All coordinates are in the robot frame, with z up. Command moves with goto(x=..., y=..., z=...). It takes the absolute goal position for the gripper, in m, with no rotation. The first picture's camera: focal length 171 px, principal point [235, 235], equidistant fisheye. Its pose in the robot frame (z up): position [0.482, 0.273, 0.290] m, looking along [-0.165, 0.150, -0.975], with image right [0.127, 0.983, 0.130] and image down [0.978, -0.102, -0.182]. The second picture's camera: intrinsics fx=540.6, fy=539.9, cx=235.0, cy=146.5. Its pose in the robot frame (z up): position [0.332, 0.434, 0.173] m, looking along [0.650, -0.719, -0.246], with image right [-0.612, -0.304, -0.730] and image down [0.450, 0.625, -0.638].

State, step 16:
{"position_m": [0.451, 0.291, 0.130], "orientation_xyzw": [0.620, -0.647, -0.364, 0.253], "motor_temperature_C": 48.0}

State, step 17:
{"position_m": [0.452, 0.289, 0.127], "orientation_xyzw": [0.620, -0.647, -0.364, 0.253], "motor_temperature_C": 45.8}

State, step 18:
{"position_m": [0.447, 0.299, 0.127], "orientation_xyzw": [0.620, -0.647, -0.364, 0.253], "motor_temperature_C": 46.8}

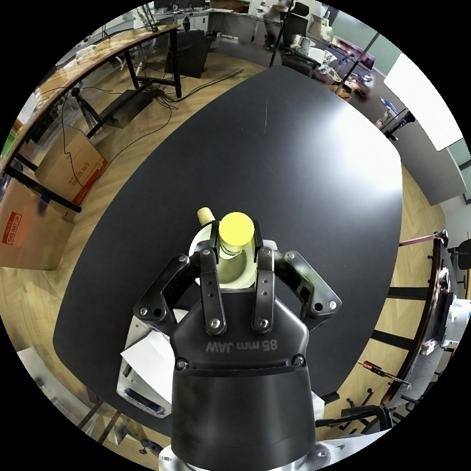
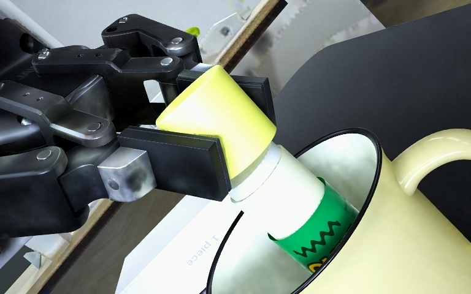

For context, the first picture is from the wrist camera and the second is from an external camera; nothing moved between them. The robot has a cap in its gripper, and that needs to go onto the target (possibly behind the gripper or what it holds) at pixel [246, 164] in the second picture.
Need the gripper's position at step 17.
[0.452, 0.289, 0.127]

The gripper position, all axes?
[0.447, 0.299, 0.127]
